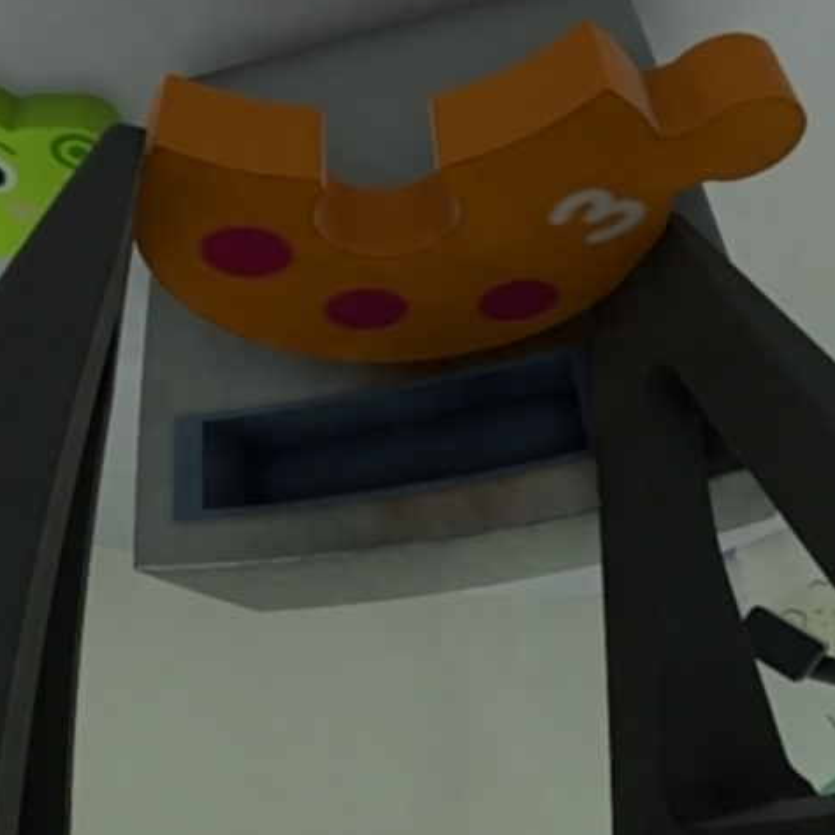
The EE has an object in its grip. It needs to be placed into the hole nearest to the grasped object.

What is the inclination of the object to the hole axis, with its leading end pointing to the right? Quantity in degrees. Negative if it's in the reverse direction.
1.6

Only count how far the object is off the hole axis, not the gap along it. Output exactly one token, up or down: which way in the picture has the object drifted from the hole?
up

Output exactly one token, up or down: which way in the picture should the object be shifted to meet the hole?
down

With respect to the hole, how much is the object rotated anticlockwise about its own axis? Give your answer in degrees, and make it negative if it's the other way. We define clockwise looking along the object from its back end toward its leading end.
-0.3

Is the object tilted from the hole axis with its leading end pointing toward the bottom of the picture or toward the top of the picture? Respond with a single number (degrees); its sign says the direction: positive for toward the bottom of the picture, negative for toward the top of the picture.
0.7

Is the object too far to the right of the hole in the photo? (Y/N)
Y

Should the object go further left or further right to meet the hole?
left
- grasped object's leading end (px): [471, 321]
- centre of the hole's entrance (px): [380, 440]
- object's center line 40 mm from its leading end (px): [341, 102]
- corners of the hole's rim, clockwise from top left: [202, 421], [568, 353], [589, 448], [201, 510]
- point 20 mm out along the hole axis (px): [311, 376]
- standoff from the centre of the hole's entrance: 2.2 mm
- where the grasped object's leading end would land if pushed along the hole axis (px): [476, 329]
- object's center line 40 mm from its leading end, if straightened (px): [354, 104]
